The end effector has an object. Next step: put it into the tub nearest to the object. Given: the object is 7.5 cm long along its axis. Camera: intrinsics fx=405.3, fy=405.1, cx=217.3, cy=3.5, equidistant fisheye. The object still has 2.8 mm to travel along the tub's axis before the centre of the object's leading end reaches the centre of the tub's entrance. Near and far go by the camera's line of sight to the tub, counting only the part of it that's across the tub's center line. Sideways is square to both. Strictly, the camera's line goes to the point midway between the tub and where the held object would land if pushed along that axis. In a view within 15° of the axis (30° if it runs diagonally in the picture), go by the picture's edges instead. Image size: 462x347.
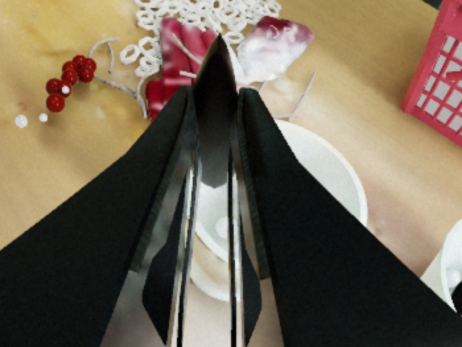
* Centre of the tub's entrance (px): (279, 190)
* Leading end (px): (214, 181)
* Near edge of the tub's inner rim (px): (243, 263)
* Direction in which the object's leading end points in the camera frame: [-0.01, 0.73, 0.69]
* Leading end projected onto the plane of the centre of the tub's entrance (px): (212, 185)
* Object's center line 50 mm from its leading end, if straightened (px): (255, 81)
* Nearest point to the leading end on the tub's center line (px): (281, 186)

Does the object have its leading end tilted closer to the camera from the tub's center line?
No

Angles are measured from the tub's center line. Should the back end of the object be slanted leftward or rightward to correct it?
It should be slanted rightward.

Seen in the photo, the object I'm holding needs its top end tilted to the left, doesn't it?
No

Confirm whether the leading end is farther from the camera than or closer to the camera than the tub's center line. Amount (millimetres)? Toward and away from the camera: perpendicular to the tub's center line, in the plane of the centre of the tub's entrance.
Closer, 12 mm
